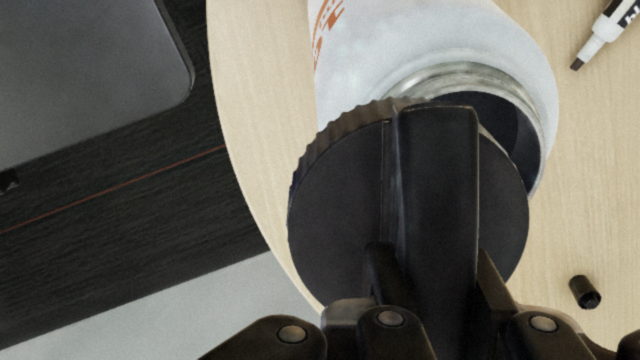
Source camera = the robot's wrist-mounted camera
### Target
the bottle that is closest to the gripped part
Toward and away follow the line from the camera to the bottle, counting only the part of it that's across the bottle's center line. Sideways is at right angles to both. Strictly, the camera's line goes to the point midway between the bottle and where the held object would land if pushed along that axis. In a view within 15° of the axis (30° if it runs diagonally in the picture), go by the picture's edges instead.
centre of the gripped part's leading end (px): [398, 201]
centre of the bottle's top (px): [459, 168]
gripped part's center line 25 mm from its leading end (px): [410, 238]
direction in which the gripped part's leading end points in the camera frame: [-0.02, -0.37, 0.93]
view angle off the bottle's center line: 30 degrees
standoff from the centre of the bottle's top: 17.0 mm
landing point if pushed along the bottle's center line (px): [391, 175]
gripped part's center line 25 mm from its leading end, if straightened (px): [411, 246]
